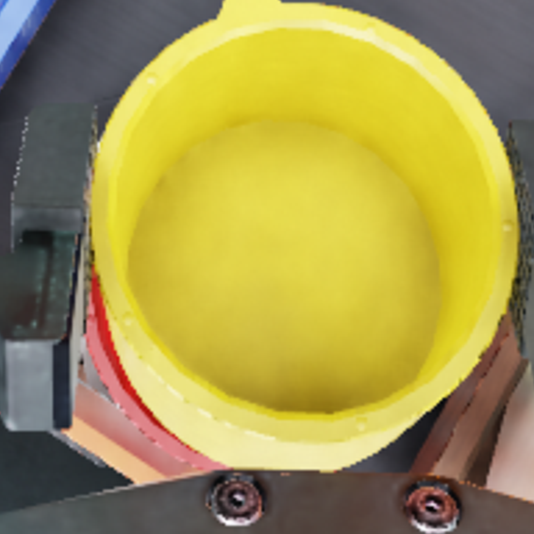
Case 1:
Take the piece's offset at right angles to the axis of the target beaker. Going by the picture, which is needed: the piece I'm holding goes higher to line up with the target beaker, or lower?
lower
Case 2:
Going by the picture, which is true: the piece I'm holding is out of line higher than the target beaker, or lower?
higher
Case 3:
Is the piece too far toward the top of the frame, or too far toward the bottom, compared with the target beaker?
Too far toward the top
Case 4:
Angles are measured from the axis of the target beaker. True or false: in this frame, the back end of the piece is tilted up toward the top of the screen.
True
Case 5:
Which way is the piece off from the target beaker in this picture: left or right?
right
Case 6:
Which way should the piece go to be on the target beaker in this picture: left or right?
left
